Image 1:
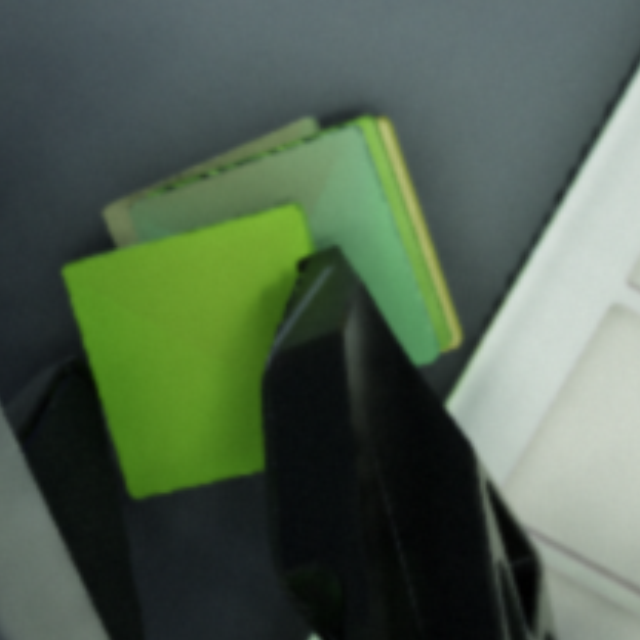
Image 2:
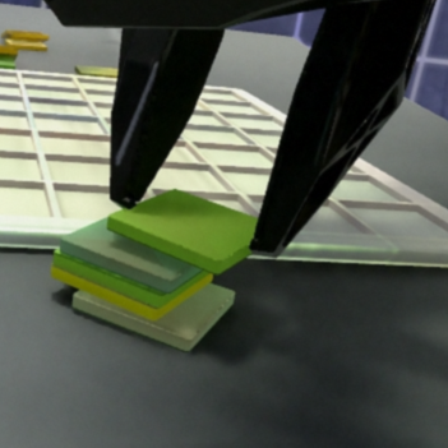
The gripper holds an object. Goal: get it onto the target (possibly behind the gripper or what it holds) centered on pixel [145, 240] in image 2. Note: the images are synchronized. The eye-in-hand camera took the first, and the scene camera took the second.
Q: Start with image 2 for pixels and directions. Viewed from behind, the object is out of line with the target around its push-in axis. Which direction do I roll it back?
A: Counterclockwise
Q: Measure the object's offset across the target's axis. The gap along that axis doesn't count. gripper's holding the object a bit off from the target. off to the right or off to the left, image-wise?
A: to the right
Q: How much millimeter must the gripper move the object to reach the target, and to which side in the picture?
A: 9.5 mm to the left
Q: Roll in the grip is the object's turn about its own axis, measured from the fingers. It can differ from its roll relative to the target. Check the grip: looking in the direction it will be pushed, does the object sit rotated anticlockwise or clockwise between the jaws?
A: It sits rotated clockwise between the jaws.
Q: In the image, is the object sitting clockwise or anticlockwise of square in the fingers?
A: clockwise
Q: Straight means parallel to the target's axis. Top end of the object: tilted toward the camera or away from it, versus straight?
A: Toward
